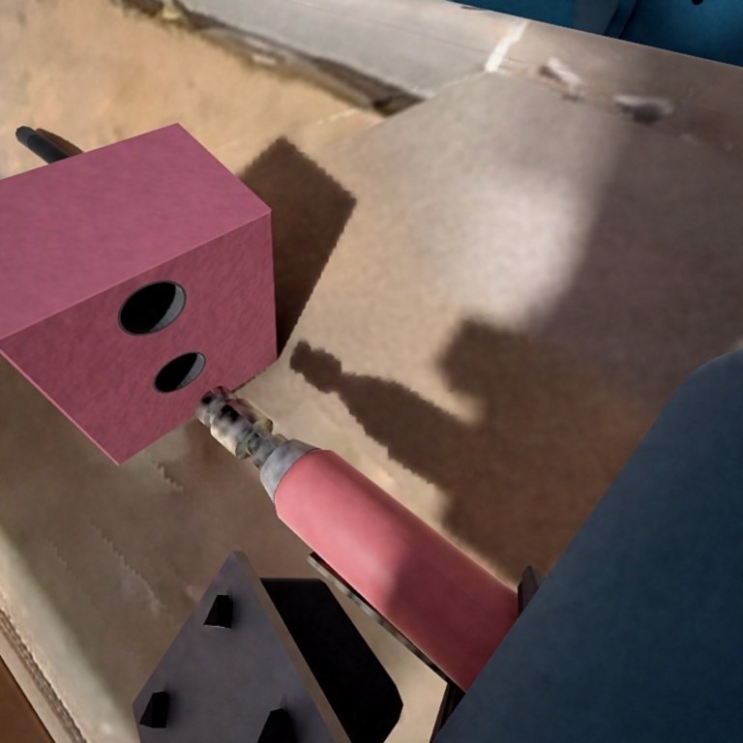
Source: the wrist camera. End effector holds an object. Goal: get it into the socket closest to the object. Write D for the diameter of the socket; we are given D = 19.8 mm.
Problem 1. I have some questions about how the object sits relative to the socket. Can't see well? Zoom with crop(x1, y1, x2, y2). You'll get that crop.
crop(70, 290, 360, 580)
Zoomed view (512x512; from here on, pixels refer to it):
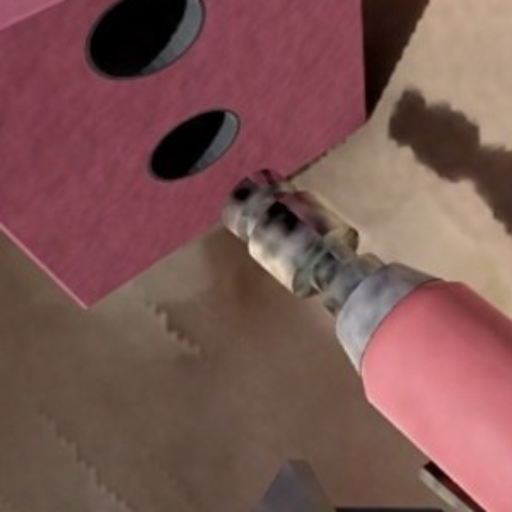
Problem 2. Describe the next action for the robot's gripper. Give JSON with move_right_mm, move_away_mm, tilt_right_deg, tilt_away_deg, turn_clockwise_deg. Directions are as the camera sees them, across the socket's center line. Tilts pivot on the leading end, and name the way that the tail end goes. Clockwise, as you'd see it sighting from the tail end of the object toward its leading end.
{"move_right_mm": -1.7, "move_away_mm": -0.3, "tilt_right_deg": -7, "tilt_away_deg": 10, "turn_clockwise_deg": 0}
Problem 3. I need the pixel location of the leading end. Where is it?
[250, 196]
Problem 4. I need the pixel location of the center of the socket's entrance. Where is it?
[195, 145]
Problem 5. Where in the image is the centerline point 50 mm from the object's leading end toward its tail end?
[420, 342]
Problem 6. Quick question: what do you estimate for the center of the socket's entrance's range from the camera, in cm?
18.2 cm
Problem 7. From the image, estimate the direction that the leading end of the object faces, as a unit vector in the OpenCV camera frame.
[-0.77, -0.51, 0.38]
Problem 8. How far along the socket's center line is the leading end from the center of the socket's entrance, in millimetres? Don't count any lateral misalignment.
17.2 mm
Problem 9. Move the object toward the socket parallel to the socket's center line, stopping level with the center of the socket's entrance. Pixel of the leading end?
[202, 141]
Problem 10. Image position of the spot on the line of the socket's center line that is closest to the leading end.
[242, 201]
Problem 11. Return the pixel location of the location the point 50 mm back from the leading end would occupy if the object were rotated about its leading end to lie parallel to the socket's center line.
[403, 377]
